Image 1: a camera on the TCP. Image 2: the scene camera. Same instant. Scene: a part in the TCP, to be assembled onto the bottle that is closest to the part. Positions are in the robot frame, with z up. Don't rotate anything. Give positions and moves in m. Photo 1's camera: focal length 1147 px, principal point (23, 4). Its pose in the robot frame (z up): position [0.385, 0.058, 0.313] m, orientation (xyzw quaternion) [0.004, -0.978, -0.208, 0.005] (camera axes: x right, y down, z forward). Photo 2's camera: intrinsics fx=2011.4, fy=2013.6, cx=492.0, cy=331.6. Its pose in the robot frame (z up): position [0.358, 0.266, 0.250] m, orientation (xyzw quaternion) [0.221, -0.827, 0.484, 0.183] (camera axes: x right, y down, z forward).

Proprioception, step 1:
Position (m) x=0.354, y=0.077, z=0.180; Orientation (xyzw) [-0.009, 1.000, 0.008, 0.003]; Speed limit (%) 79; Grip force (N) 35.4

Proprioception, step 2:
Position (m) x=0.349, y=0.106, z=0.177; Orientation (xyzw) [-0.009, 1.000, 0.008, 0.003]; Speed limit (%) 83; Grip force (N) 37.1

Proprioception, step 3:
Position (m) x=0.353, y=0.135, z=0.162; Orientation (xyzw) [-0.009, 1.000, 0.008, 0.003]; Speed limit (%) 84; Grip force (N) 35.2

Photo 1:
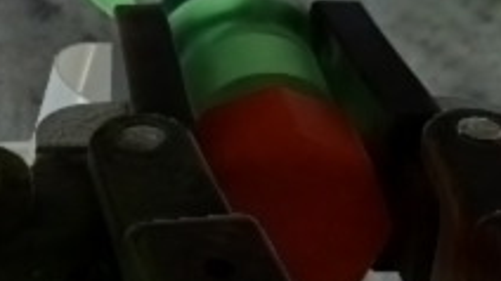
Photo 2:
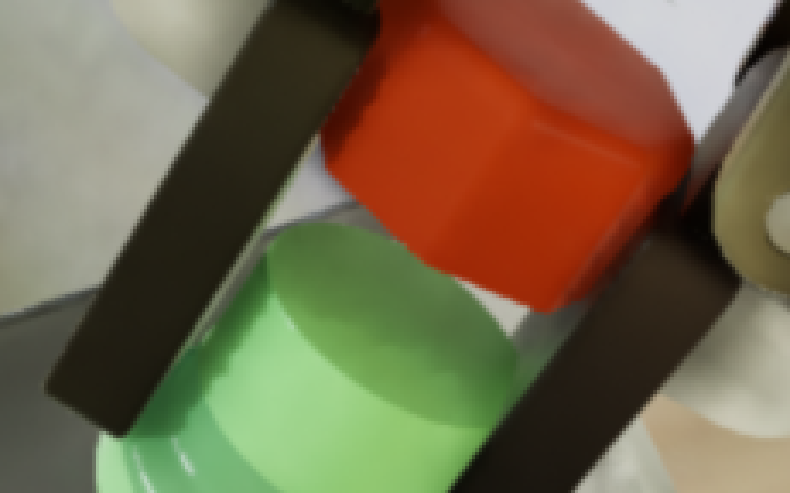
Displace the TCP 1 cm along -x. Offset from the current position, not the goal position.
x=-0.010, y=0.000, z=0.000
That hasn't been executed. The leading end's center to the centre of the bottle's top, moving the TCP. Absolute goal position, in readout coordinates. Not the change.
x=0.351, y=0.137, z=0.152
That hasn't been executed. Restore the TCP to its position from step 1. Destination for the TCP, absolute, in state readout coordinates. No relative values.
x=0.354, y=0.077, z=0.180
